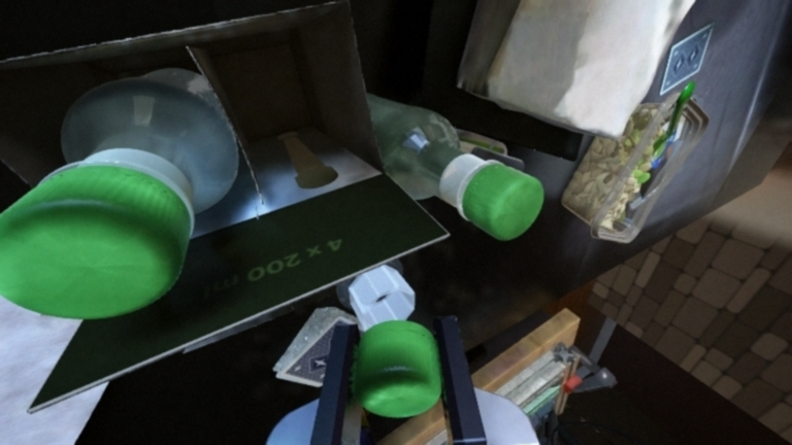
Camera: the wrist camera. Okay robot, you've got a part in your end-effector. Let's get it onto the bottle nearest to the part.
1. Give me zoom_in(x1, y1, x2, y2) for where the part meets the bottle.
zoom_in(280, 250, 470, 440)
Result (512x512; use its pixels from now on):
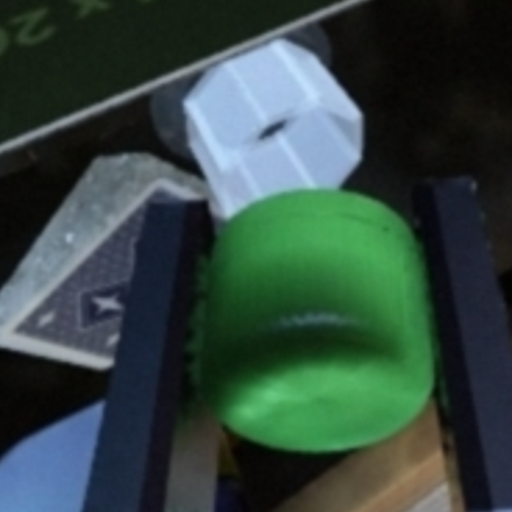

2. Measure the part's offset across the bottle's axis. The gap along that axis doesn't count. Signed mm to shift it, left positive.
-3.9 mm

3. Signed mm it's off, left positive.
3.9 mm

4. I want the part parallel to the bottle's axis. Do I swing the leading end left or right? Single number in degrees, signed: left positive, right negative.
25

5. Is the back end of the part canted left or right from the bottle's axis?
Left

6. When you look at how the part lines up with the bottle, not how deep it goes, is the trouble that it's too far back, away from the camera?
Yes

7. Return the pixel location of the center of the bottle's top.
(295, 165)

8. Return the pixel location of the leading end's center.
(315, 257)

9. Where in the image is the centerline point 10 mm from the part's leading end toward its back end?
(316, 334)

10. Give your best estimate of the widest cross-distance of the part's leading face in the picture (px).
205

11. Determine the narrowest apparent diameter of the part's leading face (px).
132

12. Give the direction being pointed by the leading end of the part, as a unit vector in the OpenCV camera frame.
[-0.01, -0.51, 0.86]

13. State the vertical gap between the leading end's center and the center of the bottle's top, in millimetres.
5.8

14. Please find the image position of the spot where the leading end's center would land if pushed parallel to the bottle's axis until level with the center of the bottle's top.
(294, 223)
